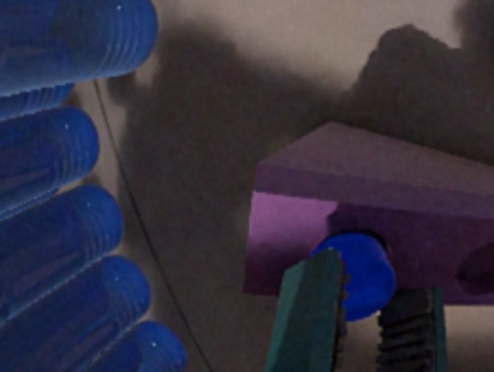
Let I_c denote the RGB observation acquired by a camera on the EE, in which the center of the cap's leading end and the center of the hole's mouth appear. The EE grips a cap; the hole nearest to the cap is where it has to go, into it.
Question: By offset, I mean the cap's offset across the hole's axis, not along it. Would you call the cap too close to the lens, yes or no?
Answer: Yes
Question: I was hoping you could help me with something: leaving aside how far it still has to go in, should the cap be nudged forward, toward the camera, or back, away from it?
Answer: back
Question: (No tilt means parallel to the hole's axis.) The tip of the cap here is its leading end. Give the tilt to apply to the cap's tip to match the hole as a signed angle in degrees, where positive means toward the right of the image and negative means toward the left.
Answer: +8°
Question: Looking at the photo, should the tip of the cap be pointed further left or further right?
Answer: It should be pointed further right.
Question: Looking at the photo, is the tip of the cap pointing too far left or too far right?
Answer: It's pointing too far left.
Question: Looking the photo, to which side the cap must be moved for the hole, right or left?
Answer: Right
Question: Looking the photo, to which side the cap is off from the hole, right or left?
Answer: Left
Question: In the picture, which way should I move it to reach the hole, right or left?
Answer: right
